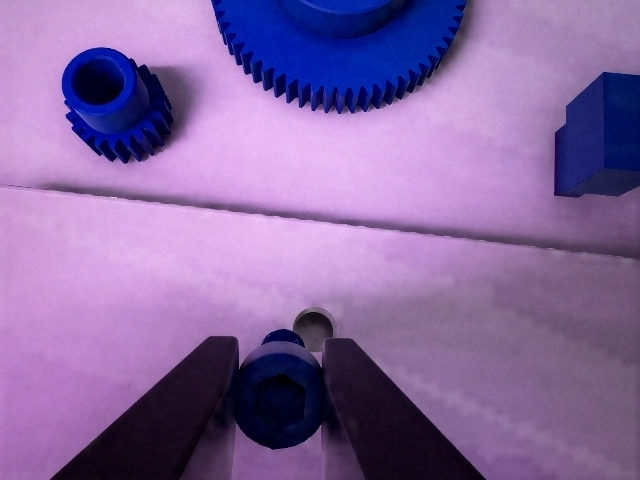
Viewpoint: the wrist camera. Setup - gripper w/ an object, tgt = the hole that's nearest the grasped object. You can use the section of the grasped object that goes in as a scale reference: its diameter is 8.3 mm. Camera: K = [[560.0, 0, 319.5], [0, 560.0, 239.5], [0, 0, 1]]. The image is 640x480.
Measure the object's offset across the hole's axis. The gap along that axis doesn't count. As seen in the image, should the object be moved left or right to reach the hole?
Right
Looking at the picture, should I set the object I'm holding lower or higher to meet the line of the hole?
higher
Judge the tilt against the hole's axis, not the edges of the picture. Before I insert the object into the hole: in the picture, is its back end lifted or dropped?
Dropped
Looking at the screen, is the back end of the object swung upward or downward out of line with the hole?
downward
